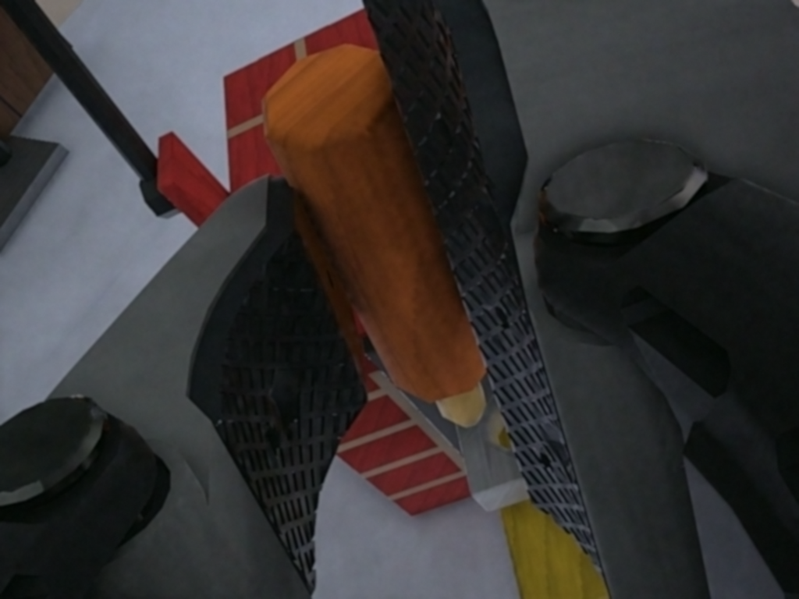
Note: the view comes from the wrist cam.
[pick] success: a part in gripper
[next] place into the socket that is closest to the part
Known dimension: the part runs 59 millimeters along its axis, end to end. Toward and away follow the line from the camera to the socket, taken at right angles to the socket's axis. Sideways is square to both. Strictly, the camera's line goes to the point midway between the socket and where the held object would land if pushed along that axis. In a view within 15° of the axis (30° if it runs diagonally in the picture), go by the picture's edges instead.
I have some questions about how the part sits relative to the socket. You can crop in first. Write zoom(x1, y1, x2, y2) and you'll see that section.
zoom(320, 310, 590, 580)
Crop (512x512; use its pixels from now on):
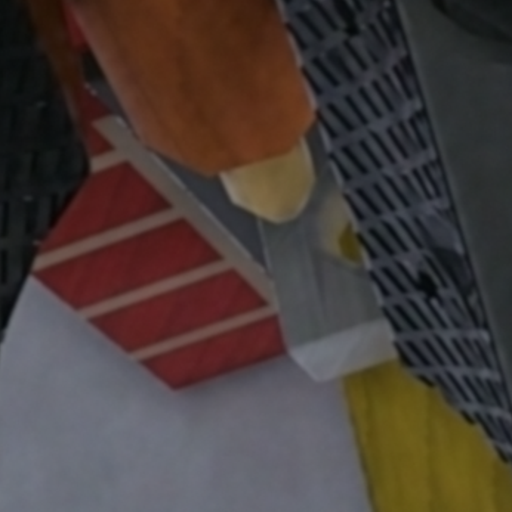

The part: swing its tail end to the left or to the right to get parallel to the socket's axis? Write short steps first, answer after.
Leading end at (282, 203)
20 mm back along its center line: (216, 49)
If it were straight, that would be at (172, 77)
The difference has a component of 51.7 px to the right
At about 15.71 px/mm, that's 51.7 / 15.71 = 3.3 mm
Its tail end leans asin(3.3 / 20) = 9° that way, so its leading end points to the left
Answer: Left
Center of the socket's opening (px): (360, 210)
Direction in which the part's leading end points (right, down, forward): [0.27, 0.59, 0.76]

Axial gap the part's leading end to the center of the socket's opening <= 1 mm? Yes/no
No
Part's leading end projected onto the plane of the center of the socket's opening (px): (310, 236)
